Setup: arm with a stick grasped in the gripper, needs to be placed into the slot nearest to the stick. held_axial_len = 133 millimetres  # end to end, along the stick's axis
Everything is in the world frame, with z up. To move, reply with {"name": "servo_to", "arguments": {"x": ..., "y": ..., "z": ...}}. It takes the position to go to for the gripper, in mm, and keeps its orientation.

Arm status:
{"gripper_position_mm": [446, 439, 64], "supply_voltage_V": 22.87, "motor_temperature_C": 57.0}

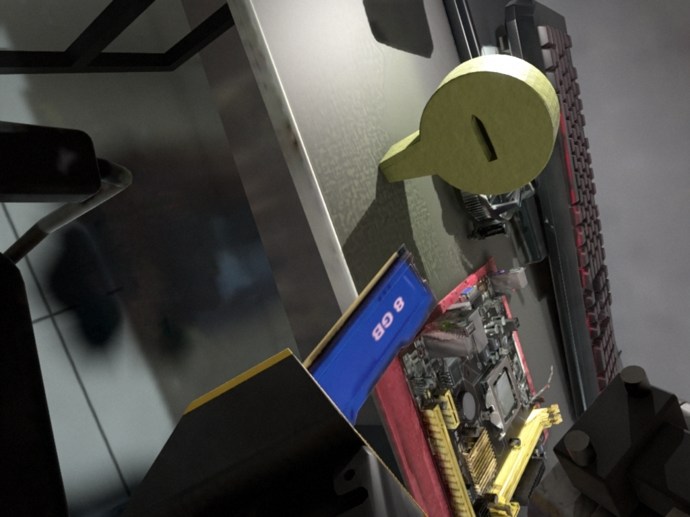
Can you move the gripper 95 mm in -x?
{"name": "servo_to", "arguments": {"x": 351, "y": 439, "z": 64}}
